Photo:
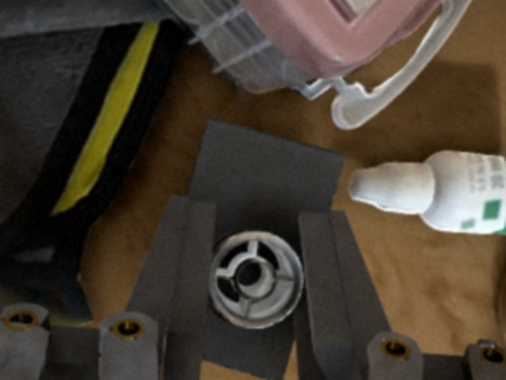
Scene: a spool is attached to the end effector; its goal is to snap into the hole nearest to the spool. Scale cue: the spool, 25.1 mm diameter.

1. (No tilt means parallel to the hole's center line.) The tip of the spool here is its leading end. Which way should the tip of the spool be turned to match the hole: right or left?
Right
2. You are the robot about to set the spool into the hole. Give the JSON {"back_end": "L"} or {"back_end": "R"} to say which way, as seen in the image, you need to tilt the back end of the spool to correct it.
{"back_end": "L"}
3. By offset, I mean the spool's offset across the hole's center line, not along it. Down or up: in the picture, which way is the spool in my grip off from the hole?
up
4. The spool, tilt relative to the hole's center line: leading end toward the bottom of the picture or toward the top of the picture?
Down
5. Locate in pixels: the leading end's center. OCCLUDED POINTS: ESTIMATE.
[246, 271]
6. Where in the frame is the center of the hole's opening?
[243, 282]
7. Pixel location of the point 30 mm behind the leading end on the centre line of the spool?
[254, 278]
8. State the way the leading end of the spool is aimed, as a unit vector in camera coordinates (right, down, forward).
[-0.12, 0.06, 0.99]
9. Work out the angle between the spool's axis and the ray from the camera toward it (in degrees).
5 deg
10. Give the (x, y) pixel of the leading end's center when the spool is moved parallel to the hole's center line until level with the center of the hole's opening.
[248, 269]
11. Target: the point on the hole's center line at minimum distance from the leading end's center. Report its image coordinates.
[241, 284]
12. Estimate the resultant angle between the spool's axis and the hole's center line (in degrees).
10 deg
